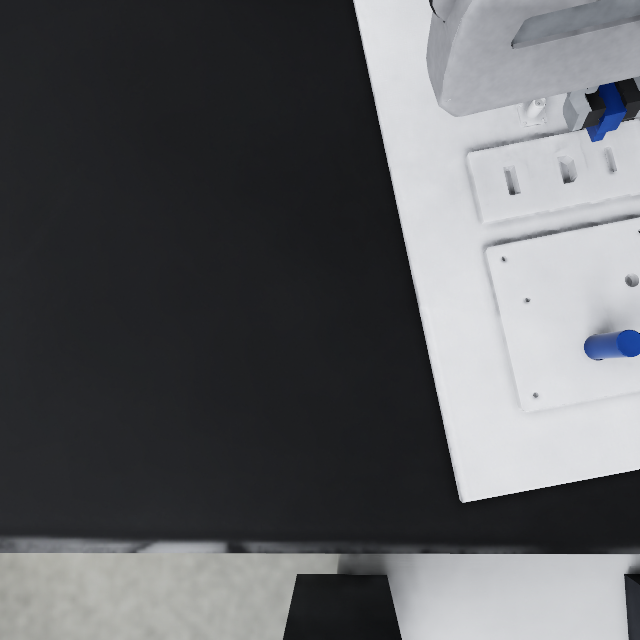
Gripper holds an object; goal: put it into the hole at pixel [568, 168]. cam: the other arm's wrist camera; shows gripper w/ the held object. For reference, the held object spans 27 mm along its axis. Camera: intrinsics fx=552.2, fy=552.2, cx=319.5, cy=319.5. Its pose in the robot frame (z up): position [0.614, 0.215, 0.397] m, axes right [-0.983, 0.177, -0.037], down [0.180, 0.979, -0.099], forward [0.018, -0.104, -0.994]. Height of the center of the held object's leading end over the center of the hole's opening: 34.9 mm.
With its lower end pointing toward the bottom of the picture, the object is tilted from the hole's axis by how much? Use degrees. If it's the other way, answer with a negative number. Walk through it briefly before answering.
Lower end at [594, 129]
20 mm back along its center line: [605, 106]
If it were straight, that would be at [610, 113]
The difference has a component of 7.7 px toward the top of the picture
At about 1.7 px/mm, that's 7.7 / 1.7 = 4.5 mm
Its upper end leans asin(4.5 / 20) = 13° that way, so its lower end points toward the bottom of the picture
So: 13
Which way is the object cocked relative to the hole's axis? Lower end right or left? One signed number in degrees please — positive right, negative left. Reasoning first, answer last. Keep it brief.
Lower end at [594, 129]
20 mm back along its center line: [605, 106]
If it were straight, that would be at [610, 113]
The difference has a component of 3.9 px left
At about 1.81 px/mm, that's 3.9 / 1.81 = 2.2 mm
Its upper end leans asin(2.2 / 20) = 6° that way, so its lower end points right
So: 6
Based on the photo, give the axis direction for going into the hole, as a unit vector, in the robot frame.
[0.00, 0.00, -1.00]
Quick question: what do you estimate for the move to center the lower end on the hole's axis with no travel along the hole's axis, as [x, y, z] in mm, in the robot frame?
[3.5, 10.3, 0.0]
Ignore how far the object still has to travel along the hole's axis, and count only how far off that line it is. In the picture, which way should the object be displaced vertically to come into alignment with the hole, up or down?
Down
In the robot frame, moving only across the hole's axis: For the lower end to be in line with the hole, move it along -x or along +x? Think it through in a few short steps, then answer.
Move right ≈ -1.6 mm, along [-0.98, 0.18, 0.00]
Move toward the bottom of the picture ≈ 10.8 mm, along [0.18, 0.98, 0.00]
x: -1.6 × -0.98 + 10.8 × 0.18 = 3.5 mm
So: +x
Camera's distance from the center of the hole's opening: 41.1 cm
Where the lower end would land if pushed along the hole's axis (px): [569, 153]
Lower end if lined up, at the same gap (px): [592, 147]
